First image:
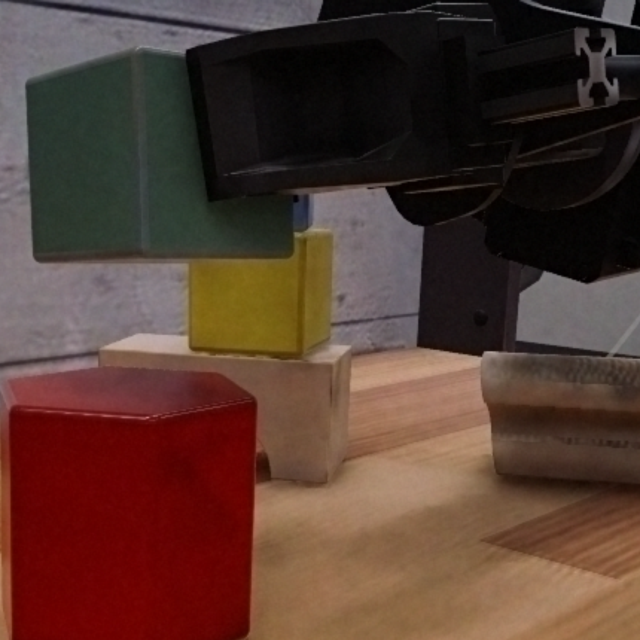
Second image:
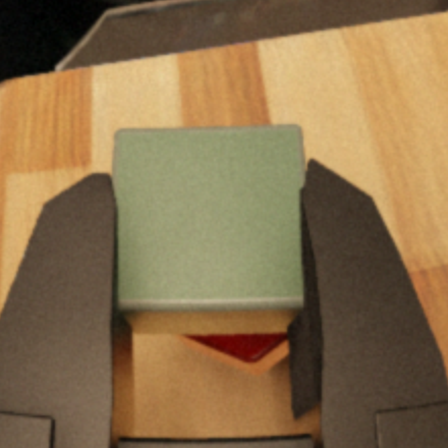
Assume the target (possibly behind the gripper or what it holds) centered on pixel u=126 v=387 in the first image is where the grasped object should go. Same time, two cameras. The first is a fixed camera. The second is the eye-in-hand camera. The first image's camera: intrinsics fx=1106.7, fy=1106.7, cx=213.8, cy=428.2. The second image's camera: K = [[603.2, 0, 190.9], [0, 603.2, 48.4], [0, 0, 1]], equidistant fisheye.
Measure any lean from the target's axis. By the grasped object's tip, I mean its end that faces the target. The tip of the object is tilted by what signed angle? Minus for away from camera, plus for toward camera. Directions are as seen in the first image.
+6°
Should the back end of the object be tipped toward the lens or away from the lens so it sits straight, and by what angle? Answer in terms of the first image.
Toward the lens, 6°
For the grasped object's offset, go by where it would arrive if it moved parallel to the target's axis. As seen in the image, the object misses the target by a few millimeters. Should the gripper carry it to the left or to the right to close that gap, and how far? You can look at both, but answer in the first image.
To the left, 5.4 mm
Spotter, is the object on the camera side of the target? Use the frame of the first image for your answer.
Yes
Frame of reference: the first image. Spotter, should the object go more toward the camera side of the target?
No
